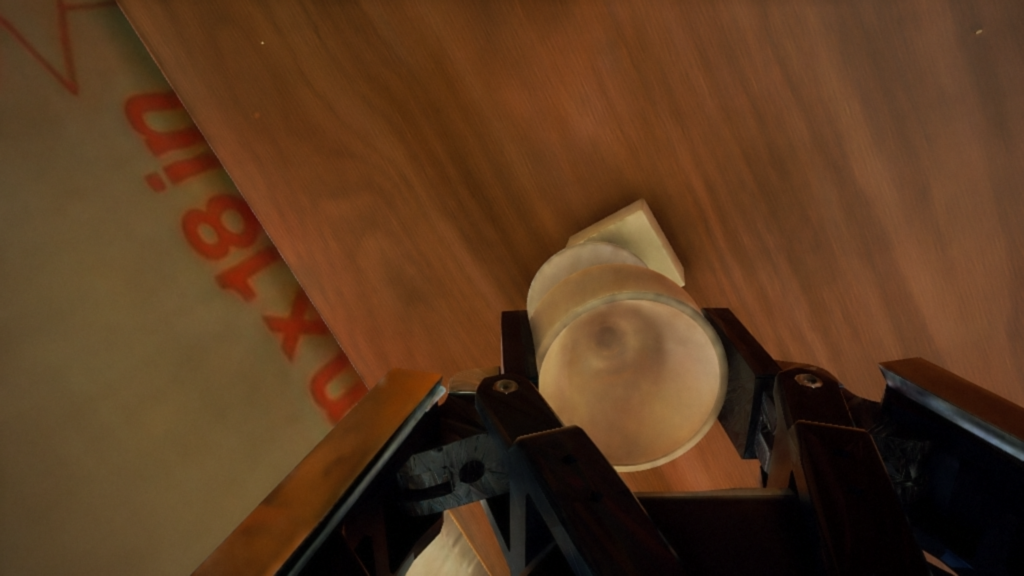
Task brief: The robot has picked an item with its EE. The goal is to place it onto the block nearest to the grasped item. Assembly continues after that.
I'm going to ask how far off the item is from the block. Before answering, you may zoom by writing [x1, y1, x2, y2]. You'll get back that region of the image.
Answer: [380, 120, 720, 460]
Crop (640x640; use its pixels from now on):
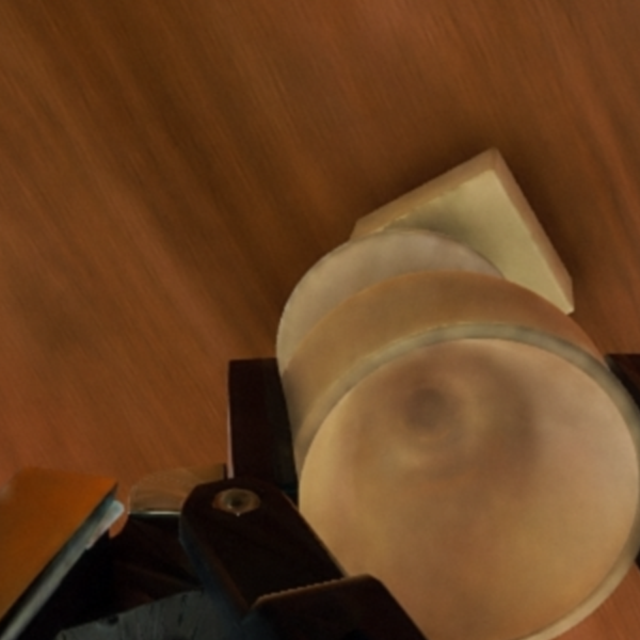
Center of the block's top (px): (458, 279)
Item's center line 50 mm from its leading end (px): (458, 475)
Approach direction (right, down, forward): [0.20, -0.39, 0.90]
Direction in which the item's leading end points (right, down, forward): [-0.03, -0.31, 0.95]
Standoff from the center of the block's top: 10 mm
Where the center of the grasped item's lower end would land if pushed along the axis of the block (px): (403, 322)
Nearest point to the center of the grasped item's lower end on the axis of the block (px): (455, 301)
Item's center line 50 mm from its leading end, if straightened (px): (365, 502)

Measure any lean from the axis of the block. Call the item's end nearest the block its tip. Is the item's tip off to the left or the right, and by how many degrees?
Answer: The left, 13°

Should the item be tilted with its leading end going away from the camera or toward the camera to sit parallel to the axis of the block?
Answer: Toward

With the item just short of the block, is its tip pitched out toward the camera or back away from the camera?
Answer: Back away from the camera

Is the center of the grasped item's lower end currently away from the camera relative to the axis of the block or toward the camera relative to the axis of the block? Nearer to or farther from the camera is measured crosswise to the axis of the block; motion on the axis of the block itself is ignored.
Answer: Away

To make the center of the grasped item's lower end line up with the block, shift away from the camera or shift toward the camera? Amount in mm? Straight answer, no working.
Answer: Toward, 10 mm

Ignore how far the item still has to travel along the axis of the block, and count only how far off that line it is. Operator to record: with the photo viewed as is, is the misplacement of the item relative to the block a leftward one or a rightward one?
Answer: Leftward

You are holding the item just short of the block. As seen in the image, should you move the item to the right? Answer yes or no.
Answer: Yes
